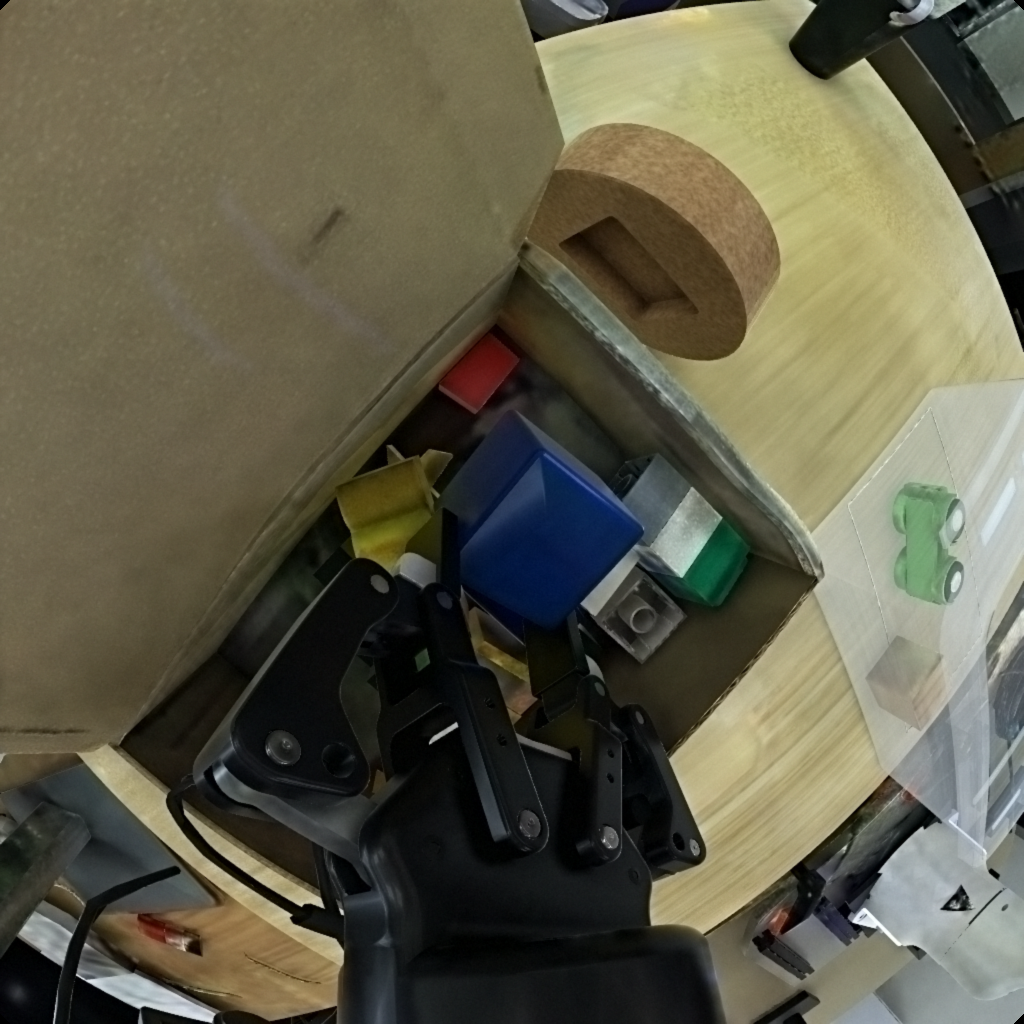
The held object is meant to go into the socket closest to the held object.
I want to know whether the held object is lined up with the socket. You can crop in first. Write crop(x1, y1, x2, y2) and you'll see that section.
crop(464, 150, 1024, 710)
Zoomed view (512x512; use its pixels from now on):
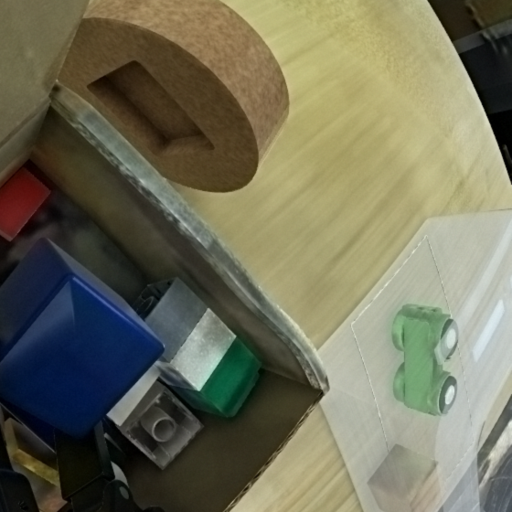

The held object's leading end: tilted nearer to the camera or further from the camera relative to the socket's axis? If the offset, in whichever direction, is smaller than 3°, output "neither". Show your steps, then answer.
If it were straight, the held object would be seen about 82° from end-on
It's seen about 94° from end-on
Its rear end leans 94 - 82 = 12° further from the camera, so its leading end points nearer to the camera
Answer: nearer

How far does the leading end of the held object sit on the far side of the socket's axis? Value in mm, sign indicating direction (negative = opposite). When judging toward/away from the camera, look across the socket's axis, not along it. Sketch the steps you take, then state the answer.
Leading end at [103, 287], socket at [147, 114]
Gap along the axis ≈ 75.8 mm
Pushed straight in, it lands at [207, 141]
Its miss has a component of 13.6 px nearer to the camera
Scale that way ≈ 1.15 px/mm
Offset = 13.6 / 1.15 = 11.8 mm
Answer: -11.8

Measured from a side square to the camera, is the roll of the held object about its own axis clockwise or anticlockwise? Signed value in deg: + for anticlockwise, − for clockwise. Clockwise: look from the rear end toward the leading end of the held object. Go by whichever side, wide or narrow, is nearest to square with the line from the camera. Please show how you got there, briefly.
Across its leading end, its midline runs from [54, 249] to [145, 321]
Square to the camera, that would run from [53, 245] to [152, 331]
So it's rolled about 28° clockwise
Answer: -28

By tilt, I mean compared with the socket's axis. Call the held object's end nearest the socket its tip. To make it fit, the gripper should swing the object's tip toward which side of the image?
Left

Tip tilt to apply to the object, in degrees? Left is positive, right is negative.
+4°

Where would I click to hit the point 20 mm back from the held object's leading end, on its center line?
[68, 327]

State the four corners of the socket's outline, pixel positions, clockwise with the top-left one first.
[84, 86], [135, 59], [217, 149], [156, 157]

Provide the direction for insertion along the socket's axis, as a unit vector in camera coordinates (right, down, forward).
[0.59, -0.81, -0.01]

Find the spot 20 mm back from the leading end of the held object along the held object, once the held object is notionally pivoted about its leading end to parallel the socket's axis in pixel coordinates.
[71, 331]
